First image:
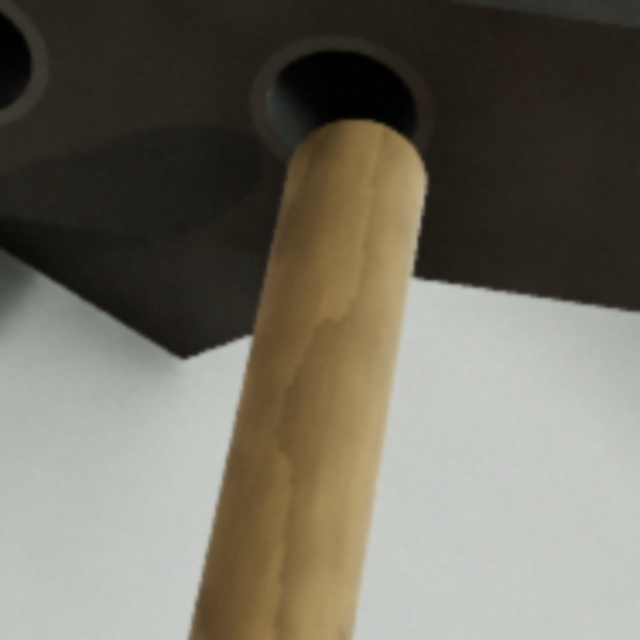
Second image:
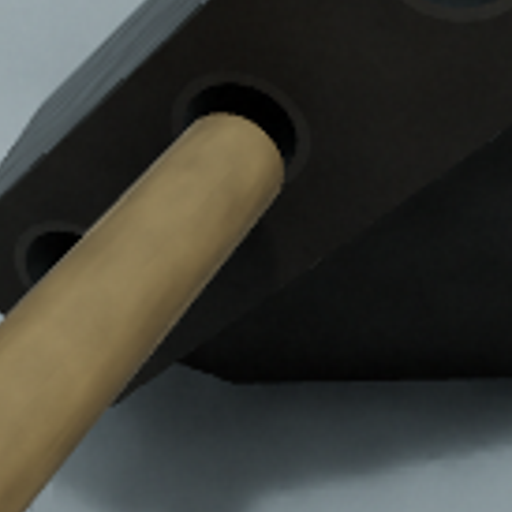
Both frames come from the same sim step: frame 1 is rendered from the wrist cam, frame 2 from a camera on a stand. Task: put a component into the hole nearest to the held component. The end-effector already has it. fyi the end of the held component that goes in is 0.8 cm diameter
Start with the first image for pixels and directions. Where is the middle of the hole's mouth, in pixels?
(342, 111)
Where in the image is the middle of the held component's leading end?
(358, 170)
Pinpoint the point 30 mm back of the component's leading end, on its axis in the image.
(302, 472)
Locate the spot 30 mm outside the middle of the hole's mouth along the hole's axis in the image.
(251, 473)
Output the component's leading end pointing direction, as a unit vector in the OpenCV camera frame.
[0.16, -0.69, 0.71]
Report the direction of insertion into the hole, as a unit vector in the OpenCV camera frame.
[0.21, -0.80, 0.57]
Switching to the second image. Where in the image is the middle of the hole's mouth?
(239, 132)
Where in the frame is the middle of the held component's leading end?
(237, 156)
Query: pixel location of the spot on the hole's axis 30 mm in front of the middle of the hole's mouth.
(106, 401)
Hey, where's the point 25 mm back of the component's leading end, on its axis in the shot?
(83, 330)
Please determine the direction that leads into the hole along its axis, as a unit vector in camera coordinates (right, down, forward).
[0.41, -0.53, 0.74]
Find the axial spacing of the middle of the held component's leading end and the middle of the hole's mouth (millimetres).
4.8 mm
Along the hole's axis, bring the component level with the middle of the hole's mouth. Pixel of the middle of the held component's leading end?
(254, 121)
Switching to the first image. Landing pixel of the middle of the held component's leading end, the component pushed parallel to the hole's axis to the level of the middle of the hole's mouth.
(371, 116)
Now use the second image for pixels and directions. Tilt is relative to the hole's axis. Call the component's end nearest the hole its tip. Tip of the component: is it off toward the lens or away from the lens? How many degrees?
Away from the lens, 6°
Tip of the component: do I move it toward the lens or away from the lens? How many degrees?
Toward the lens, 6°
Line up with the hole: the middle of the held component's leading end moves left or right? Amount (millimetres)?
Left, 0.6 mm
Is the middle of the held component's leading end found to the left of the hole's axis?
No
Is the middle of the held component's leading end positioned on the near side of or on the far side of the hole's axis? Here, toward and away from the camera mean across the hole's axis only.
Near side
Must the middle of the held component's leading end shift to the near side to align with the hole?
No
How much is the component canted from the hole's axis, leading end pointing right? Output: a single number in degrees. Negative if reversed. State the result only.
9
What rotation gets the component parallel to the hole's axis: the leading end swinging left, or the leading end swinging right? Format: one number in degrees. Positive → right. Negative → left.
-9
